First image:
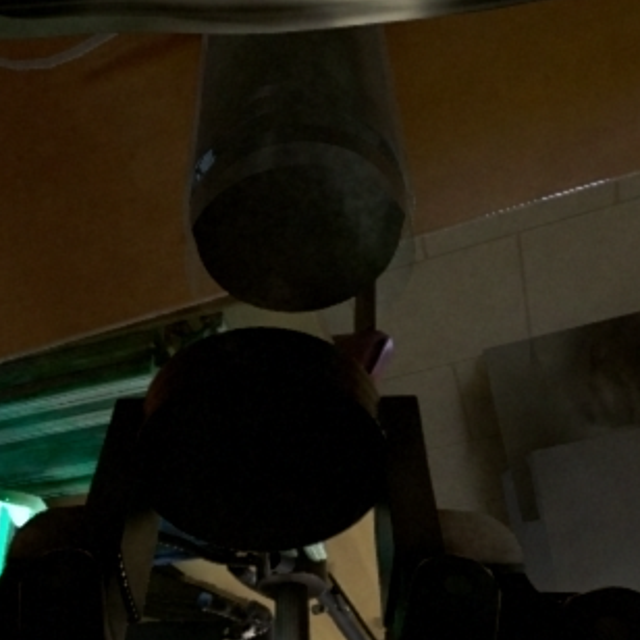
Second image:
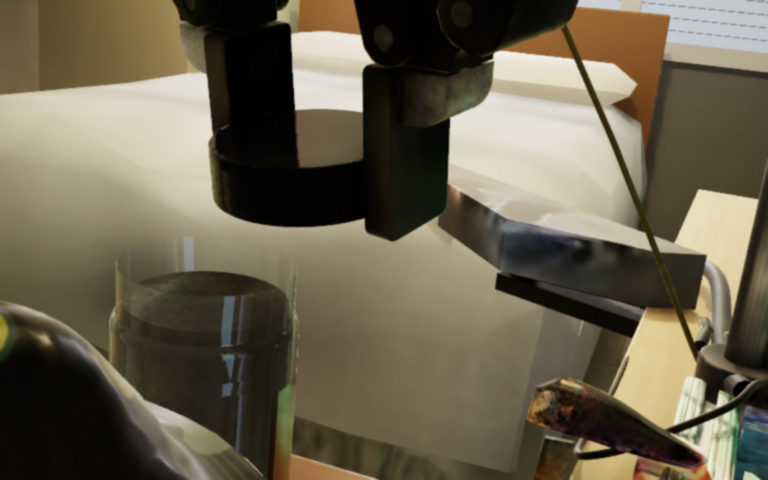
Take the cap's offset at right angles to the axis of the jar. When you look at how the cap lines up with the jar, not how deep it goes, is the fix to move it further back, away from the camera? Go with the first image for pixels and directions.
No

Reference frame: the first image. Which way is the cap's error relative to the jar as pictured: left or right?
Left

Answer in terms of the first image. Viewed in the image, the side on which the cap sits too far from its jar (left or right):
Left

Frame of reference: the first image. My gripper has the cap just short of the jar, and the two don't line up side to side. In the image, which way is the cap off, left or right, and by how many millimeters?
Left, 7 mm

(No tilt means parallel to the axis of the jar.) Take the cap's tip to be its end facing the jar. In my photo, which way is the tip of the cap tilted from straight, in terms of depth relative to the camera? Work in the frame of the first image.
Away from the camera
